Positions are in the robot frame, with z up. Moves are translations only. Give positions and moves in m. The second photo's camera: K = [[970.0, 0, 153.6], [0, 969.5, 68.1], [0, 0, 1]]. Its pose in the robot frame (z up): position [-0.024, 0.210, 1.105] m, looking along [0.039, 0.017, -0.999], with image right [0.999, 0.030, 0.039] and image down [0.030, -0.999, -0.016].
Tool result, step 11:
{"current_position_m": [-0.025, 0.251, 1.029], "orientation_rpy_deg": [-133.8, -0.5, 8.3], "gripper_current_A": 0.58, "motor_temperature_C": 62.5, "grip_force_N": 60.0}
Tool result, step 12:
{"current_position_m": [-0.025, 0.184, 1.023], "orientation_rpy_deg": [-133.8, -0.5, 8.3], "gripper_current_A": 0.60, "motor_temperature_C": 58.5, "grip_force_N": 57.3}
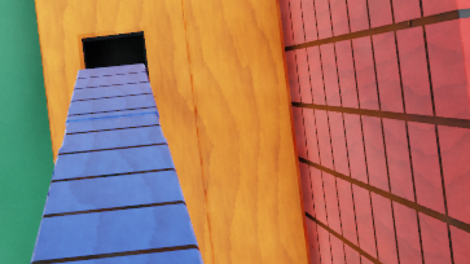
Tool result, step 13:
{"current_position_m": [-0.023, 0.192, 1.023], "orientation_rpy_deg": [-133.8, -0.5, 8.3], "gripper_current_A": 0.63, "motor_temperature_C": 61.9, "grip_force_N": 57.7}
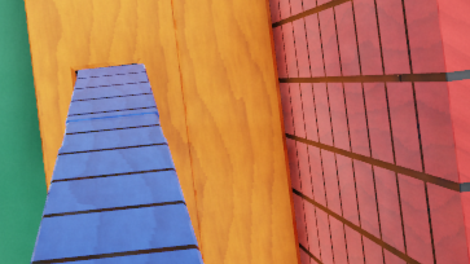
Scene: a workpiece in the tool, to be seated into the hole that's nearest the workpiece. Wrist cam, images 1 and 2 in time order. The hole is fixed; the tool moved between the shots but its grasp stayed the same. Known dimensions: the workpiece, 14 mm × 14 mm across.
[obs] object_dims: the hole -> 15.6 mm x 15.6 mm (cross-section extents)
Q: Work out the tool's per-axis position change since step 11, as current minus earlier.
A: [0.002, -0.059, -0.006]
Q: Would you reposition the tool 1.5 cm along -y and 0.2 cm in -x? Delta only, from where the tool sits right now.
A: [-0.002, -0.015, 0.000]
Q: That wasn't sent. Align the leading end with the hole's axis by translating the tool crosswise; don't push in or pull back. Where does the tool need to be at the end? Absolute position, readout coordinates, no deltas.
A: [-0.024, 0.192, 1.023]
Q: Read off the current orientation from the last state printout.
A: [-133.8, -0.5, 8.3]
